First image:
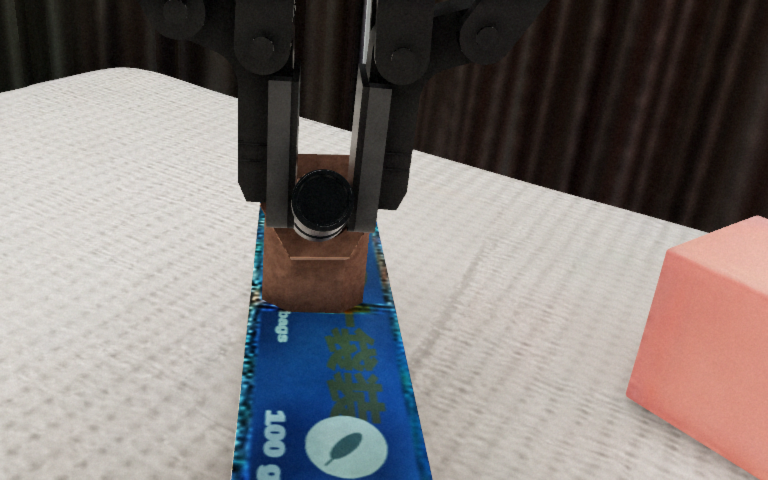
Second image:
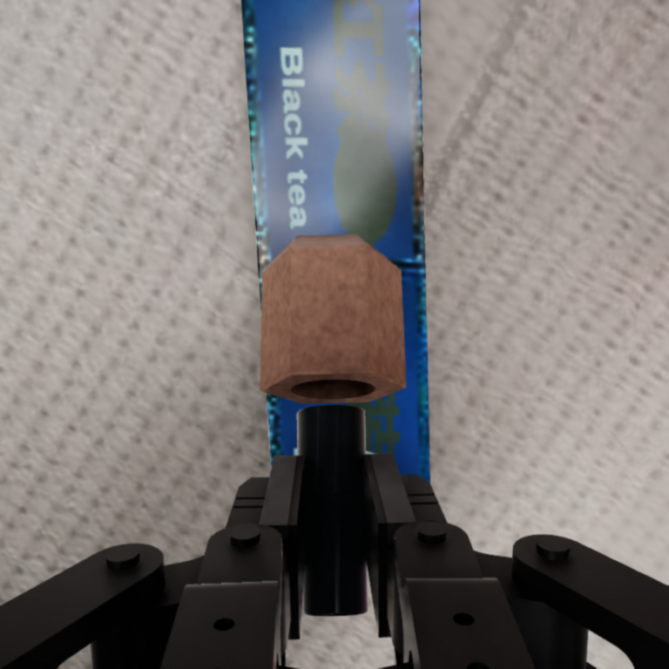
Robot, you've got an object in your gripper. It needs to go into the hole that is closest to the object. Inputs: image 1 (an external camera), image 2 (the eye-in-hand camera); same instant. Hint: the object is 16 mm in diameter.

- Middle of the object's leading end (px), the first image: (317, 213)
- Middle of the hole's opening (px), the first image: (320, 205)
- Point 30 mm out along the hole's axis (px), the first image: (322, 195)
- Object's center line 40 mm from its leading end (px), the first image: (322, 201)
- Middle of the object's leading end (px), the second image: (330, 411)
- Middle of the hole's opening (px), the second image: (333, 389)
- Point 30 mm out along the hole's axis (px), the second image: (334, 523)
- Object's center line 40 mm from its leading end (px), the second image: (335, 593)
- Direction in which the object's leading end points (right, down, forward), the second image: [-0.02, -0.95, 0.30]
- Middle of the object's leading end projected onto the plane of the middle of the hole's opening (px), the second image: (330, 392)
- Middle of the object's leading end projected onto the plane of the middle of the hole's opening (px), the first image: (317, 214)
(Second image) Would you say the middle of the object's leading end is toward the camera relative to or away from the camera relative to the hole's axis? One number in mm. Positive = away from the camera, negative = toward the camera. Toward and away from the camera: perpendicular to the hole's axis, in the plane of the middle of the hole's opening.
2.5
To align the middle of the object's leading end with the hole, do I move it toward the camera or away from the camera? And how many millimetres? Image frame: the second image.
Toward, 2.5 mm
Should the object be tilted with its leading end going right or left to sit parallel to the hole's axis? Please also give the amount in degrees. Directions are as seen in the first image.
Right, 1°
